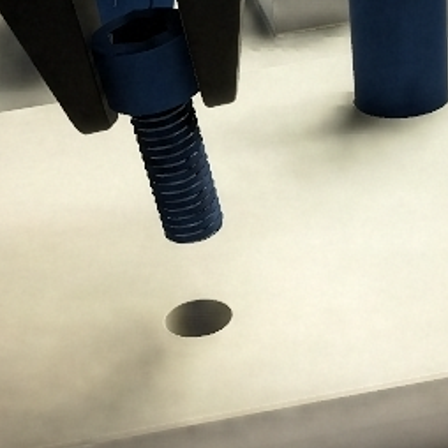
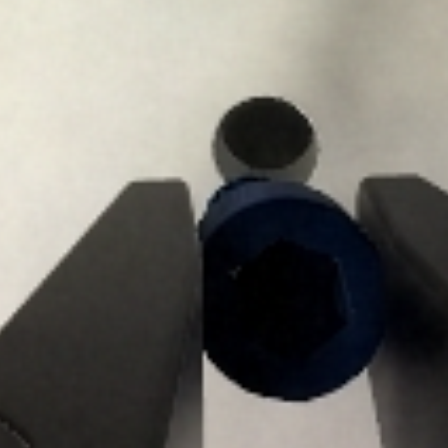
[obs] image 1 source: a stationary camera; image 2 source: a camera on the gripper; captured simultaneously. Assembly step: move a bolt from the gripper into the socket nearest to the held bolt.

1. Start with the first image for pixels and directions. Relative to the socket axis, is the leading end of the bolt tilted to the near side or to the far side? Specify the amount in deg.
Far side, 3°

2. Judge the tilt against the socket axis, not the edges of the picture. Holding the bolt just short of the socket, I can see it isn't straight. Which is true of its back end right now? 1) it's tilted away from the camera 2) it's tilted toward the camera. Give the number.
2

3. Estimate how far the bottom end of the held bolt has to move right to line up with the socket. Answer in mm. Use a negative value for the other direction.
-1.4

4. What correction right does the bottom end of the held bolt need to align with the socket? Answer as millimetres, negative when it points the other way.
-1.4

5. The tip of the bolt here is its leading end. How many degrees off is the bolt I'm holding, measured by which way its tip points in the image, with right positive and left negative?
6°

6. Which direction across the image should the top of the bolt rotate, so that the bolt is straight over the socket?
Right

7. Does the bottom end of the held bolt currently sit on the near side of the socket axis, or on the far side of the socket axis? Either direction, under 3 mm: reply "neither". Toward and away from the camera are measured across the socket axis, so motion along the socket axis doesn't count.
Far side

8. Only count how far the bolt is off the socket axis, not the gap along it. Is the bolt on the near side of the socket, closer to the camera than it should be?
No
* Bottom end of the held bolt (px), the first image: (194, 228)
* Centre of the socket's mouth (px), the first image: (198, 317)
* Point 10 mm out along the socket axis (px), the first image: (187, 253)
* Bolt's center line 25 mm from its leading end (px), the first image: (146, 56)
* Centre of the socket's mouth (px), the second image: (265, 148)
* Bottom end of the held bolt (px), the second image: (252, 225)
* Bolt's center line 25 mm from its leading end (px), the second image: (283, 287)
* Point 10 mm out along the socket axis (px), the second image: (264, 170)
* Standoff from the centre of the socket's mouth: 11.3 mm
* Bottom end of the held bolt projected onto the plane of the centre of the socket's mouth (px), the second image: (254, 196)
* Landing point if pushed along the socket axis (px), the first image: (206, 299)

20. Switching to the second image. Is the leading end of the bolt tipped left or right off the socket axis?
Left
